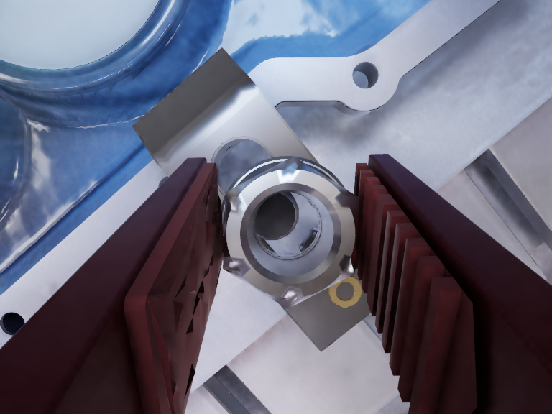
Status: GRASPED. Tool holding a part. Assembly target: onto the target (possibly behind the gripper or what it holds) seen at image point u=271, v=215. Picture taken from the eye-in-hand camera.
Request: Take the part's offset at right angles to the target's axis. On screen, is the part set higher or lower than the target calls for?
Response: lower

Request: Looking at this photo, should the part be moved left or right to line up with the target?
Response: It should be moved left.

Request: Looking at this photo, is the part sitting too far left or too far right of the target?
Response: It's sitting too far right.

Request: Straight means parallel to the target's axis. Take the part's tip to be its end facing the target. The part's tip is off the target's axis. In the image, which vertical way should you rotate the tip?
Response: Up
